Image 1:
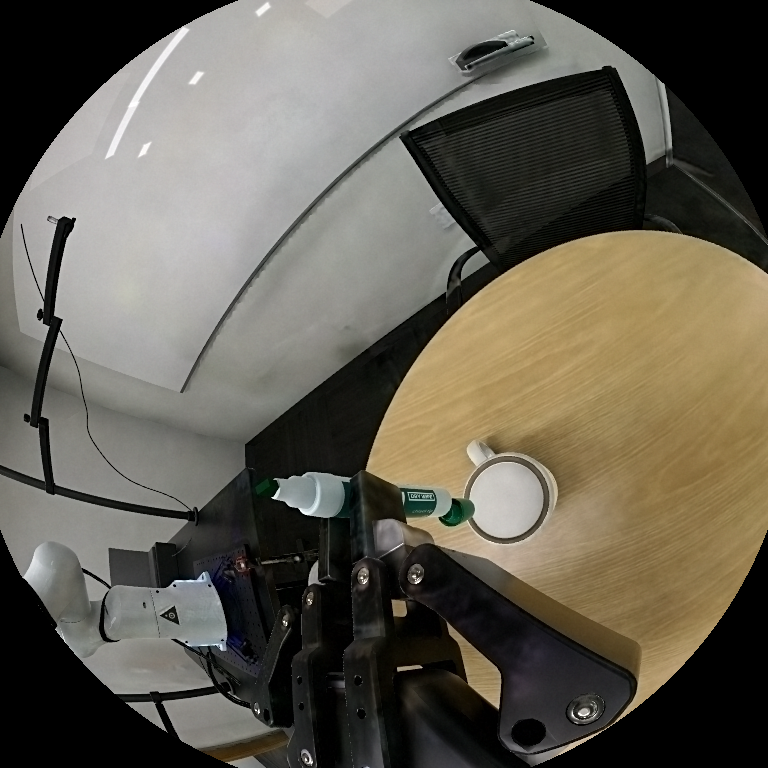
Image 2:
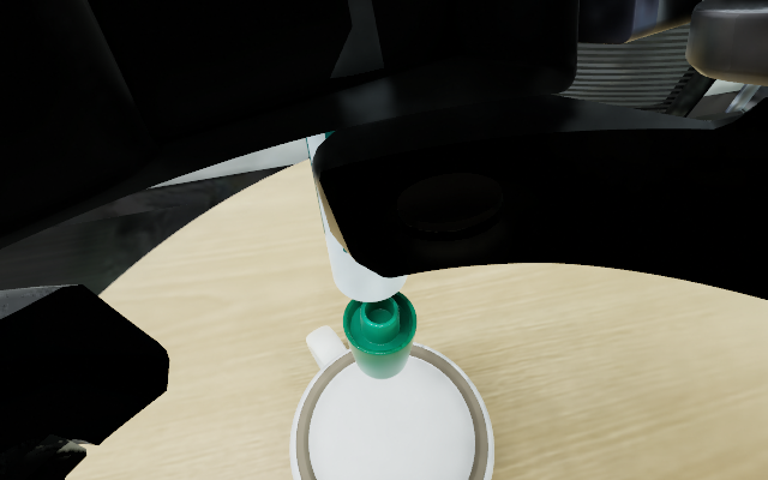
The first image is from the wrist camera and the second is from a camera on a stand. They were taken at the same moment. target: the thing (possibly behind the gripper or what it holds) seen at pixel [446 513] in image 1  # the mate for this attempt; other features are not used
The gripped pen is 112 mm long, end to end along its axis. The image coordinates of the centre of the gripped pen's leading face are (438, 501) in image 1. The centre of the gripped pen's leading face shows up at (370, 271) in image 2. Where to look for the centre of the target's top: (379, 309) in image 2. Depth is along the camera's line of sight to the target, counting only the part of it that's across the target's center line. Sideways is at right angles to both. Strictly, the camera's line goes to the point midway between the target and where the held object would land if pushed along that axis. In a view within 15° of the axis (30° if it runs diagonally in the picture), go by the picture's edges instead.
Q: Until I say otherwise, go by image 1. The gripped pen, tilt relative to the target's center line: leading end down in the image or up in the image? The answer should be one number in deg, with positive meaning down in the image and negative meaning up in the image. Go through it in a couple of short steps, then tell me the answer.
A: Leading end at (438, 501)
50 mm back along its center line: (384, 500)
If it were straight, that would be at (386, 507)
The difference has a component of 6.9 px up in the image
At about 2.11 px/mm, that's 6.9 / 2.11 = 3.3 mm
Its rear end leans asin(3.3 / 50) = 4° that way, so its leading end points down in the image
=> +4

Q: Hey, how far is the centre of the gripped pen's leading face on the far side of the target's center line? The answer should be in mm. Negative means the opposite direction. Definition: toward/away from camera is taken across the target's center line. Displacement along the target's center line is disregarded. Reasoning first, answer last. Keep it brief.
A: Image 1: leading end at (438, 501), target at (446, 513)
Image 2: leading end at (370, 271), target at (379, 309)
Let g be the gap along the axis, d the offset away from image 1's camera, and s the offset downward in image 1
s ≈ -7.9 mm
In image 1 it looks 3.2 mm out along the axis: 0.46 g + 0.89 d + 0.04 s = 3.2
In image 2 it looks -1.7 mm across the axis (right is positive): -1.0 d + 0.04 s = -1.7
Solving: g = 5.0 mm, d = 1.4 mm
=> +1.4

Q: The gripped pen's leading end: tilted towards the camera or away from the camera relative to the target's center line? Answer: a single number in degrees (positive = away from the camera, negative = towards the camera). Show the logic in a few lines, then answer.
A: If it were straight, the gripped pen would be seen about 28° from end-on
It's seen about 30° from end-on
Its rear end leans 30 - 28 = 2° away from the camera, so its leading end points towards the camera
=> -2

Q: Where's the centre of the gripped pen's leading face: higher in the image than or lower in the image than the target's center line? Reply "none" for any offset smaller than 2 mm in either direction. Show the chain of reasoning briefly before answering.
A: Leading end at (438, 501), target at (446, 513)
Gap along the axis ≈ 5.1 mm
Pushed straight on, it lands at (442, 501)
Its miss has a component of 12.5 px up in the image
Scale that way ≈ 1.58 px/mm
Offset = 12.5 / 1.58 = 7.9 mm
=> higher
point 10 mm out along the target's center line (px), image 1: (438, 515)
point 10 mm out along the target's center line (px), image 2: (378, 289)
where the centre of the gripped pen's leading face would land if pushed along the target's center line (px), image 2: (371, 281)
